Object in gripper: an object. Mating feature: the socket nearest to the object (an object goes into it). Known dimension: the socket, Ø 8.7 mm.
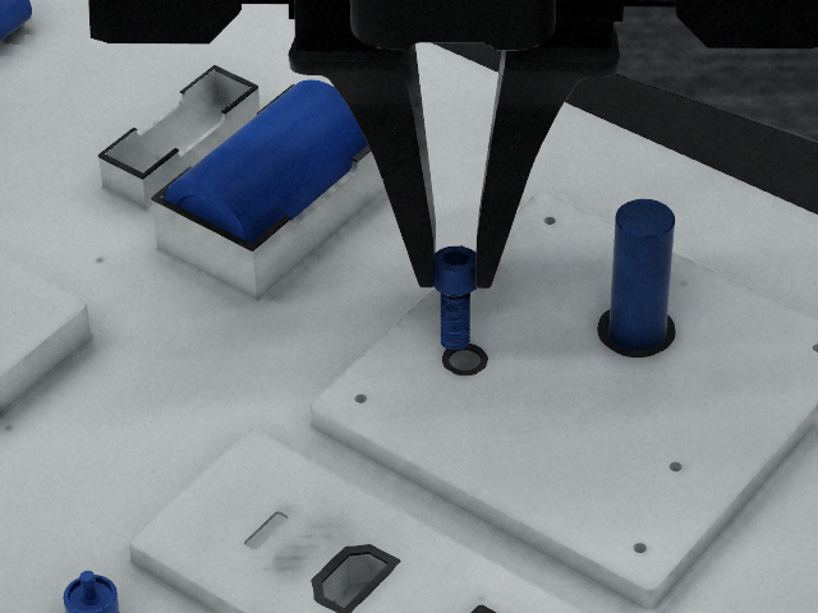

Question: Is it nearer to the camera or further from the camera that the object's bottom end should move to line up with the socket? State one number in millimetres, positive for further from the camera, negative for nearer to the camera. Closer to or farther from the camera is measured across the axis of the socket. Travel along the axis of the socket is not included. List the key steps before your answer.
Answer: Leading end at [455, 343], socket at [464, 359]
Gap along the axis ≈ 1.2 mm
Pushed straight in, it lands at [455, 346]
Its miss has a component of 12.9 px further from the camera
Scale that way ≈ 2.53 px/mm
Offset = 12.9 / 2.53 = 5.1 mm
Answer: -5.1
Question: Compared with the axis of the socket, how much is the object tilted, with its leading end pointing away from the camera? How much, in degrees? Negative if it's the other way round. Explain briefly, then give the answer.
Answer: If it were straight, the object would be seen about 46° from end-on
It's seen about 54° from end-on
Its top leans 54 - 46 = 8° further from the camera, so its leading end points nearer to the camera
Answer: -8
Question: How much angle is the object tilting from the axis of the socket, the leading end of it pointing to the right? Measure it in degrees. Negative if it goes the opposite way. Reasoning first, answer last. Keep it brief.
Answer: Leading end at [455, 343]
20 mm back along its center line: [455, 284]
If it were straight, that would be at [455, 290]
The difference has a component of 0.9 px to the right
At about 3.67 px/mm, that's 0.9 / 3.67 = 0.2 mm
Its top leans asin(0.2 / 20) = 1° that way, so its leading end points to the left
Answer: -1
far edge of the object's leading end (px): [455, 334]
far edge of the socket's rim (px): [464, 347]
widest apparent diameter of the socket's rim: 32 px
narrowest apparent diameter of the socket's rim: 22 px
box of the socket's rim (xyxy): [449, 347, 480, 370]
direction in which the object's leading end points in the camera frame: [0.00, 0.81, 0.58]
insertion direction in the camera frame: [0.02, 0.72, 0.69]
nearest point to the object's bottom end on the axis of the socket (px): [464, 355]
